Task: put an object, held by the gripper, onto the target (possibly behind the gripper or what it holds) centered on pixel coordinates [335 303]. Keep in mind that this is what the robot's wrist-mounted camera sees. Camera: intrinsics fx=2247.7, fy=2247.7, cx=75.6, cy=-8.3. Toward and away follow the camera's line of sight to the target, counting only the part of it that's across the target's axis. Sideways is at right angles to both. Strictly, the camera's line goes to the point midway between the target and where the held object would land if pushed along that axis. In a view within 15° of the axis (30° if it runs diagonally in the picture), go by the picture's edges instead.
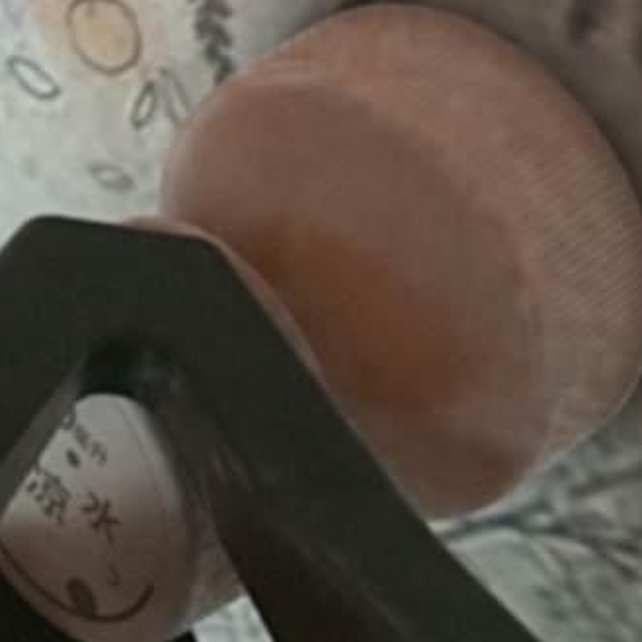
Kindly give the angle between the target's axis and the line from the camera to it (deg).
46.8

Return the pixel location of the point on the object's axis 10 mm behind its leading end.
[103, 447]

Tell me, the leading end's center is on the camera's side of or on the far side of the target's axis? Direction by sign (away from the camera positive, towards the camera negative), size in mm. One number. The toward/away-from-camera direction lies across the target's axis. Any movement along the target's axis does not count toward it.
6.7

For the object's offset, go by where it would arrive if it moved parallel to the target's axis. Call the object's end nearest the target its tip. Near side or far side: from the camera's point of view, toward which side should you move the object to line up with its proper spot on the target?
Near side

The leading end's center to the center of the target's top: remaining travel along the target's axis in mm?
10.9 mm

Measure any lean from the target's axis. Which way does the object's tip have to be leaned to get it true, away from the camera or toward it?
Away

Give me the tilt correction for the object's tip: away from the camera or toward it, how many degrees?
Away from the camera, 2.4°

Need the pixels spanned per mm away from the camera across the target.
8.8

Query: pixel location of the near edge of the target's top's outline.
[488, 200]

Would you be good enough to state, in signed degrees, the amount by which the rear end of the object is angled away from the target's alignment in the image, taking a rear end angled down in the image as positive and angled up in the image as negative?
-3.3°

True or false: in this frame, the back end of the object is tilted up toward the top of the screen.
True

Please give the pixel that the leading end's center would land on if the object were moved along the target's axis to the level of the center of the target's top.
[286, 334]

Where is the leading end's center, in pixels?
[198, 393]

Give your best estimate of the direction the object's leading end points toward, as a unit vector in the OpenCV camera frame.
[0.73, -0.29, 0.62]

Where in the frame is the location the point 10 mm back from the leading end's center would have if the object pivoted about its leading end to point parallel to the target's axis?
[110, 452]
